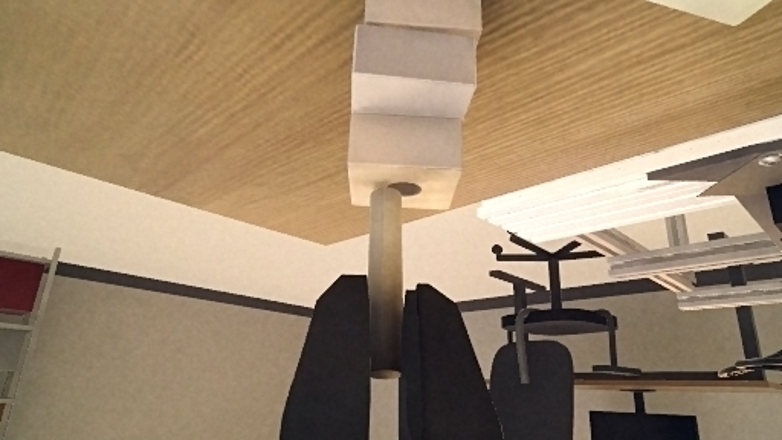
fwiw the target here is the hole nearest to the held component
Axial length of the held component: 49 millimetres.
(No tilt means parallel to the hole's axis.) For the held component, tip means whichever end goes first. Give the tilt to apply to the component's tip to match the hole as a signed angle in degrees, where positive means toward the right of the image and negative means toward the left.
+2°

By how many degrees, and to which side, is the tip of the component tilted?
2° to the left
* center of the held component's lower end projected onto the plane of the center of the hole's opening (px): [386, 188]
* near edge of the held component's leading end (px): [385, 187]
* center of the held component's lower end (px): [385, 196]
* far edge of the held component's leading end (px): [385, 205]

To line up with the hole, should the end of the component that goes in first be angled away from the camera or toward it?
toward

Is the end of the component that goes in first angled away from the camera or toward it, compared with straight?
away

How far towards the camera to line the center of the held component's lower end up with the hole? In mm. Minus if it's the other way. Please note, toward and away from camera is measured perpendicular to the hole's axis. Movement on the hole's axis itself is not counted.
-0.4
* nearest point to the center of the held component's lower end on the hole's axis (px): [403, 197]
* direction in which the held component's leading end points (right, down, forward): [0.00, -0.85, 0.53]
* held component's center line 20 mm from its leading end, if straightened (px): [382, 266]
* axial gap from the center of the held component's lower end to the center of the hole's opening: 2.4 mm
